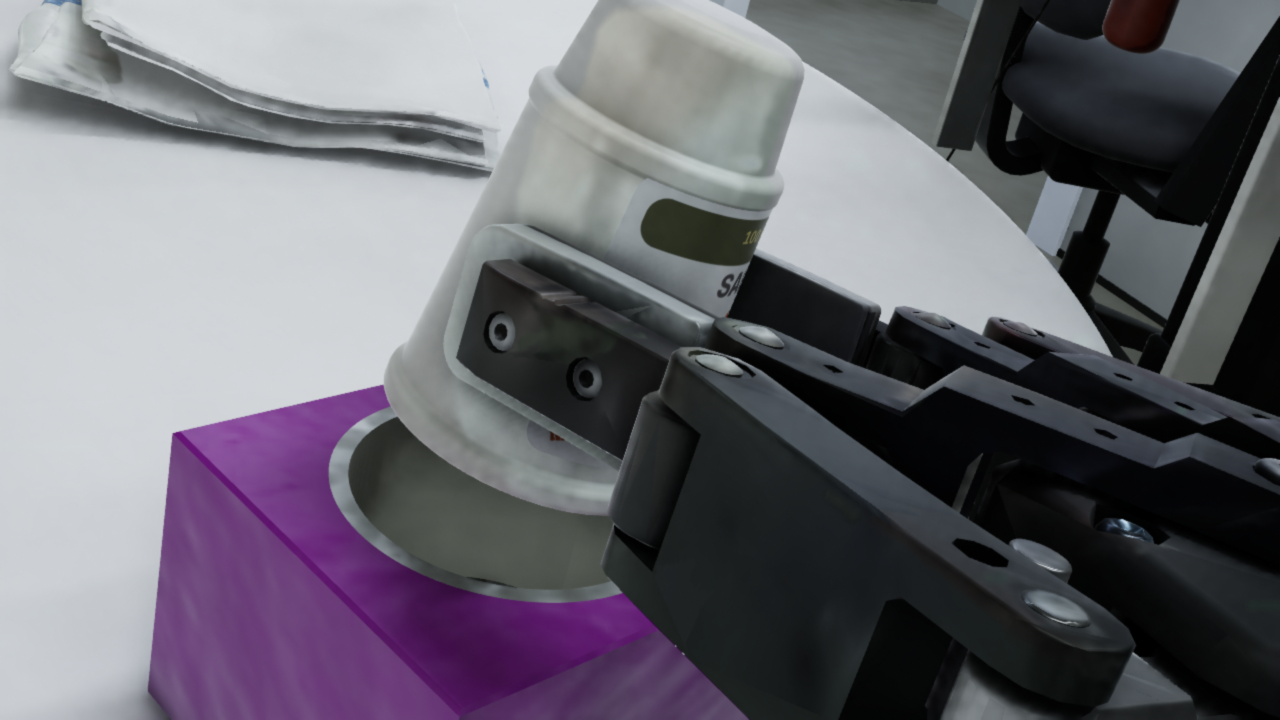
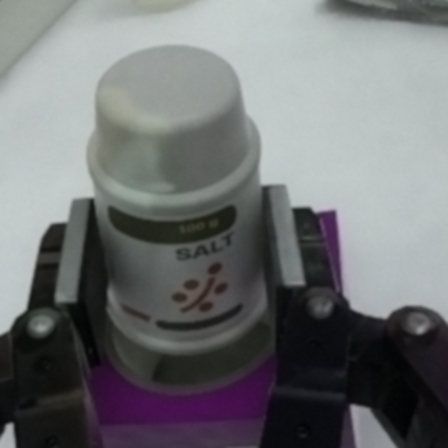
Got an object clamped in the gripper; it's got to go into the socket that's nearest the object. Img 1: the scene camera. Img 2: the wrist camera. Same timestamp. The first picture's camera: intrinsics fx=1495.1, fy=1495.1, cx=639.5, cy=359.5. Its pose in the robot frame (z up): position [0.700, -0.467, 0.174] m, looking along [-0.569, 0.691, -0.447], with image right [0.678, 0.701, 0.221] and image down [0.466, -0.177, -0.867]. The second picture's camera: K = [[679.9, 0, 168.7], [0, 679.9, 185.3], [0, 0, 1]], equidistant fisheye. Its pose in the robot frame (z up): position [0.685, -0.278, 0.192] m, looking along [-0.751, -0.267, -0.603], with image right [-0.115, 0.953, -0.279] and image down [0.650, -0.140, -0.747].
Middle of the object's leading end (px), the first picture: [522, 434]
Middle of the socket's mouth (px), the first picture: [511, 489]
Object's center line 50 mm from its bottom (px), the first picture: [654, 131]
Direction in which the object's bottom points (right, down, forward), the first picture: [-0.39, 0.86, 0.32]
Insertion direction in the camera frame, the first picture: [-0.22, 0.87, 0.45]
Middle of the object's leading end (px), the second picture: [187, 287]
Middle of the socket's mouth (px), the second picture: [196, 310]
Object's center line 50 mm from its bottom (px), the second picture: [173, 143]
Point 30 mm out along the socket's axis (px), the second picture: [165, 235]
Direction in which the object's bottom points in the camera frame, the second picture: [0.08, 0.73, 0.68]
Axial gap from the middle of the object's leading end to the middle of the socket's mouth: 10 mm
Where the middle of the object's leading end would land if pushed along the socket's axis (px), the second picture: [196, 309]
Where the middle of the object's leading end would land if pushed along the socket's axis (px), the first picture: [510, 487]
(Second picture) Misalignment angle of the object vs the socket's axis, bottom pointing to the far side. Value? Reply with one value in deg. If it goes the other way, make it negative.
+7
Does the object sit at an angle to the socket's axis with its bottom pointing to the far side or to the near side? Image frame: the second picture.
Far side
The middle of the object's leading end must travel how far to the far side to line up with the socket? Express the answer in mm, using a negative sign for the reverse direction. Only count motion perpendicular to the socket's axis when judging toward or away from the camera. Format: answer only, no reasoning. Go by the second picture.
0
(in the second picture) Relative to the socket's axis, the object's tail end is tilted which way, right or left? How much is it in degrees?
Right, 10°
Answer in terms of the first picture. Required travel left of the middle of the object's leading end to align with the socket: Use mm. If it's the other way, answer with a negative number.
0
